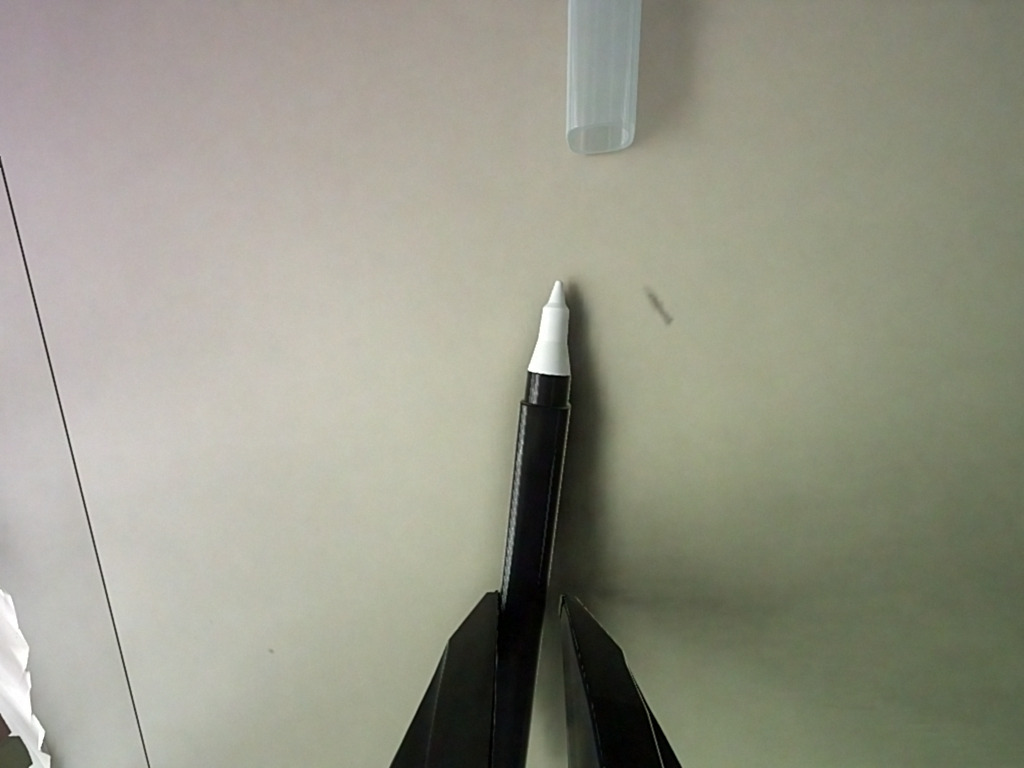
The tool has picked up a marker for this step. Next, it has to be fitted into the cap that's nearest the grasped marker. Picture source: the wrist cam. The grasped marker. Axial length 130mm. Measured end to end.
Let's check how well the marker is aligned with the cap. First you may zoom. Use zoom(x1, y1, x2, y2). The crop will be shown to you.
zoom(370, 70, 820, 520)
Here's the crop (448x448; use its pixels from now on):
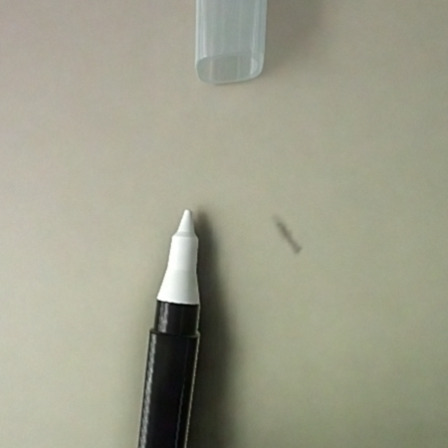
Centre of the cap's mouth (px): (229, 69)
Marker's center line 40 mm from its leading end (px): (165, 411)
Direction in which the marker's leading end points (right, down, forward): [0.10, -0.99, -0.14]
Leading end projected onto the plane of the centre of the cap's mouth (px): (190, 83)
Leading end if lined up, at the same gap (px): (224, 205)
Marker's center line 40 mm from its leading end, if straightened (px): (186, 405)

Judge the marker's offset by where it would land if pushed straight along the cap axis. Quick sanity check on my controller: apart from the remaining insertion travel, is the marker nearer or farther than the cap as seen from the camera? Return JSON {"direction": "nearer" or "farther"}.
{"direction": "farther"}

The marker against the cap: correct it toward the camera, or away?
toward the camera

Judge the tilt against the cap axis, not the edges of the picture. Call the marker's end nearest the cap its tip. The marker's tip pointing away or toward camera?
away

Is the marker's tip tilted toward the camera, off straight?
No.

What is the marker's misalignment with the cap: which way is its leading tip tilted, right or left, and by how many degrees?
Right, 5.6 degrees

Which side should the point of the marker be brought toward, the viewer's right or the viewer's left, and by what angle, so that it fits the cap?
The viewer's left, 5.6°

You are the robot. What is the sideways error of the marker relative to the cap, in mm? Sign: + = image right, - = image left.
-6.4 mm
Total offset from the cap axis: 7.5 mm
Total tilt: 7.7°
